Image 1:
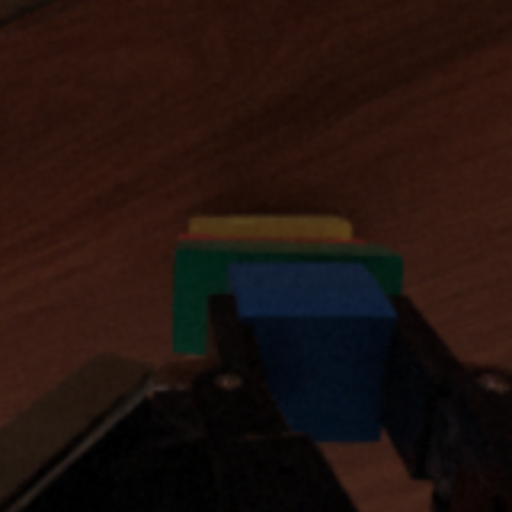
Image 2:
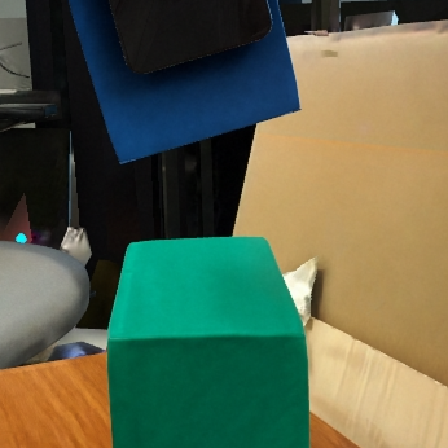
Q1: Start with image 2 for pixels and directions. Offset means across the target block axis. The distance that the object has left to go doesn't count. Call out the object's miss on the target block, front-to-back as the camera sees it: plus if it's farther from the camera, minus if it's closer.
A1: +1.4 mm

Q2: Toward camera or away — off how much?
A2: 1.4 mm away from the camera.

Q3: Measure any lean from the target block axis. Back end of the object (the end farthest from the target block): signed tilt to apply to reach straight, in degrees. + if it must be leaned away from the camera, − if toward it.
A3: 5°

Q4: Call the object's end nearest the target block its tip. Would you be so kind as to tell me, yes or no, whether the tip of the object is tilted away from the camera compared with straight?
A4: Yes

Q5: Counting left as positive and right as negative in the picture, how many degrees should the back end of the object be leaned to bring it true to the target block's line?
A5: -14°

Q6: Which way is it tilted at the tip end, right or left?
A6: right

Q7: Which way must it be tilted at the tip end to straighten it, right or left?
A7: left

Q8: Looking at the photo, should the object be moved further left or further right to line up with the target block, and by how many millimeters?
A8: Further left, 1.6 mm

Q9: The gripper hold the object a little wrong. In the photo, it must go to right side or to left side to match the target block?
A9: Left side

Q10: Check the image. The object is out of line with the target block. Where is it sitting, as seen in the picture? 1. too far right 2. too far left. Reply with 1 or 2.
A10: 1
